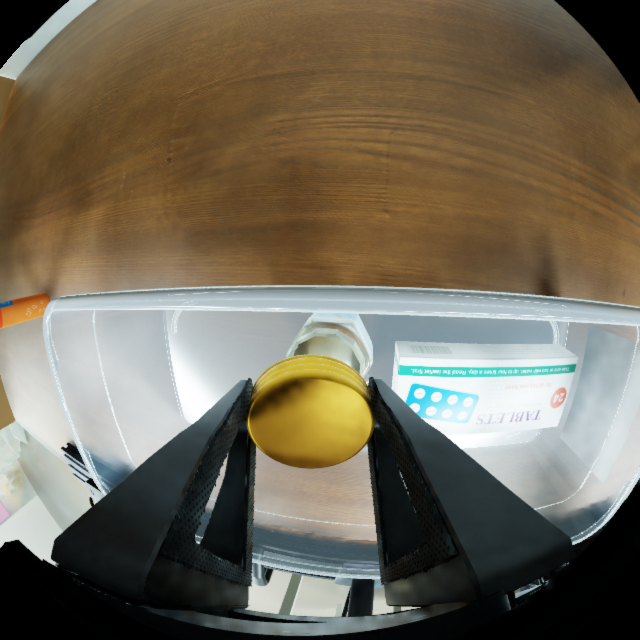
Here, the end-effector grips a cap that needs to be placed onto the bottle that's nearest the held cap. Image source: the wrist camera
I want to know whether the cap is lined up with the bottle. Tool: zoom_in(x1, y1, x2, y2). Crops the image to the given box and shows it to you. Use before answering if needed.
zoom_in(210, 300, 430, 520)
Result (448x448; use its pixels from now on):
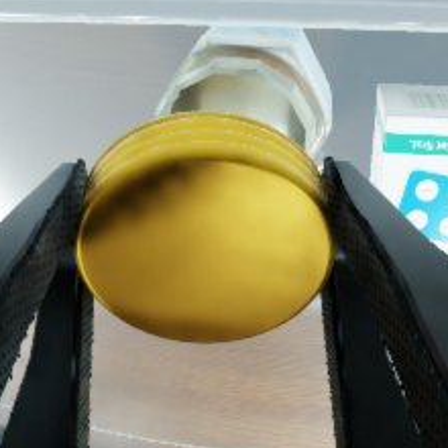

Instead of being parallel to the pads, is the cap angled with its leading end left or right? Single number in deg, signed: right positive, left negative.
0

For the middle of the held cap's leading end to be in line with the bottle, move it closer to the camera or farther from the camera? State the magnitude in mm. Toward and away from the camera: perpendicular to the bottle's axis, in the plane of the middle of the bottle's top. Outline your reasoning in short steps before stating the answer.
Leading end at (205, 218), bottle at (232, 143)
Gap along the axis ≈ 32.8 mm
Pushed straight on, it lands at (234, 143)
Its miss has a component of 1.2 px closer to the camera
Scale that way ≈ 4.16 px/mm
Offset = 1.2 / 4.16 = 0.3 mm
=> 0.3 mm farther

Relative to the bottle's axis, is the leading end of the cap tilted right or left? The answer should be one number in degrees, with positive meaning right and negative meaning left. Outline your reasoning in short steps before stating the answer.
Leading end at (205, 218)
10 mm back along its center line: (205, 258)
If it were straight, that would be at (192, 250)
The difference has a component of 14.7 px right
At about 6.61 px/mm, that's 14.7 / 6.61 = 2.2 mm
Its tail end leans asin(2.2 / 10) = 13° that way, so its leading end points left
=> -13

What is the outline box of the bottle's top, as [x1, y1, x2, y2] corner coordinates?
[155, 66, 312, 213]

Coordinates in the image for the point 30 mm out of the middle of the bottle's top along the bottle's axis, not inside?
(206, 210)

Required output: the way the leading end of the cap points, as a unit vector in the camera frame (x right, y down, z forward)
[-0.03, -0.35, 0.94]
